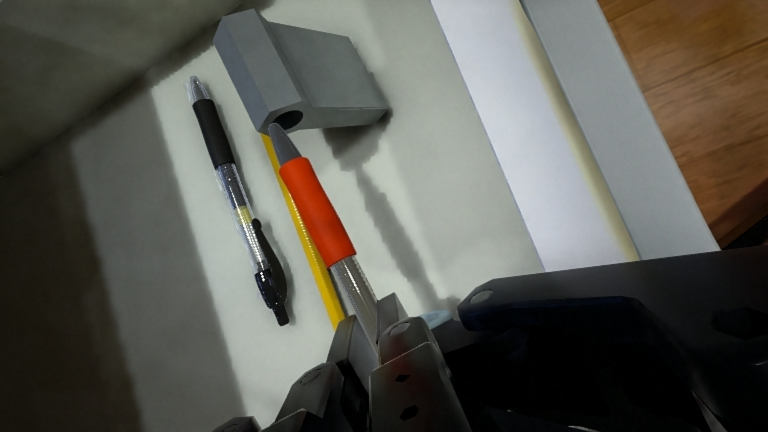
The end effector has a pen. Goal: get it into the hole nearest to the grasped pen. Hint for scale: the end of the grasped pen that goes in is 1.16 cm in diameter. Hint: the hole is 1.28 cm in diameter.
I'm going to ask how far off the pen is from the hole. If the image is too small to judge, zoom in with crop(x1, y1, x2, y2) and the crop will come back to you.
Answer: crop(200, 90, 320, 210)
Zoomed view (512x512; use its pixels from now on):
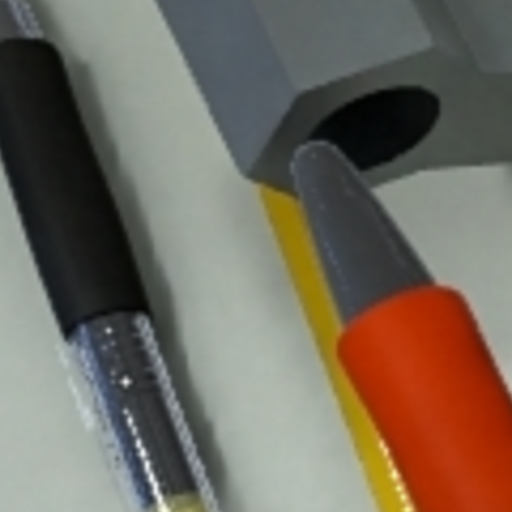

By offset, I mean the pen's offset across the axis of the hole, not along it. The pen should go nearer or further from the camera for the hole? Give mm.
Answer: Further, 2.5 mm.

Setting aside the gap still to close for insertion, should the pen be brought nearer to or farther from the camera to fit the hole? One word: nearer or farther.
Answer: farther

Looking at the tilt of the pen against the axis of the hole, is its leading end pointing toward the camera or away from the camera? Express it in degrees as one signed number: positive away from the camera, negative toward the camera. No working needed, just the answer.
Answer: 1
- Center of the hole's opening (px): (372, 131)
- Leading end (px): (312, 153)
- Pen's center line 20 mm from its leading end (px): (413, 351)
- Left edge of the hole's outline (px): (304, 162)
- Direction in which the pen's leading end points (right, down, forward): [-0.47, -0.86, 0.19]
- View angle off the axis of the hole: 62°
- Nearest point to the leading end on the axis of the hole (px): (376, 139)
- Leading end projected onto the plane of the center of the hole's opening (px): (308, 145)
